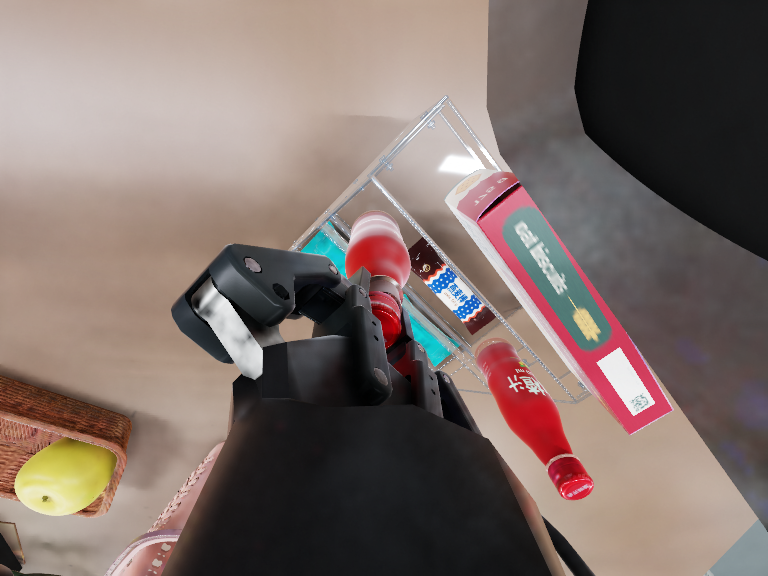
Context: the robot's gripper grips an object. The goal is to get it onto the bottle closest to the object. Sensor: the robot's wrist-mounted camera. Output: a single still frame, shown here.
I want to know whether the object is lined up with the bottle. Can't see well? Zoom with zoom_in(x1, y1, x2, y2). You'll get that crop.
zoom_in(320, 270, 420, 370)
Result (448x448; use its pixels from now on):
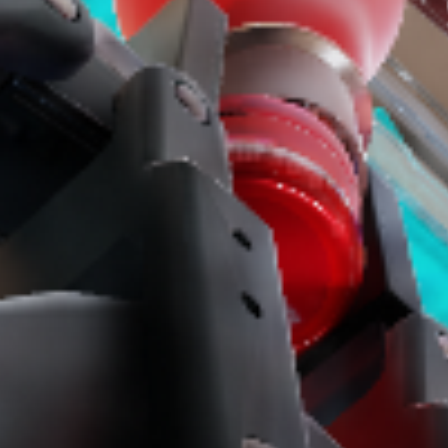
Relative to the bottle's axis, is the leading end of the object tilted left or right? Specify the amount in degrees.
Right, 2 degrees
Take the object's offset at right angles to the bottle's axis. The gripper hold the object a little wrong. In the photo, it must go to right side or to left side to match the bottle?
Right side
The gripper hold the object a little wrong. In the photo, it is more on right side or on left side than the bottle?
Left side
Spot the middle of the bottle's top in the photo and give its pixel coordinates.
[273, 181]
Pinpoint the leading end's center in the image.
[243, 194]
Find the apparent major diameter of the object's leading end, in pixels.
226 px
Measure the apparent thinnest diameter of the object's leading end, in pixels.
200 px
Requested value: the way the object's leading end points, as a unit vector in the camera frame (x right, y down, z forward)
[-0.01, -0.39, 0.92]
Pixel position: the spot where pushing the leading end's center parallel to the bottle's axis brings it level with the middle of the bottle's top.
[243, 182]
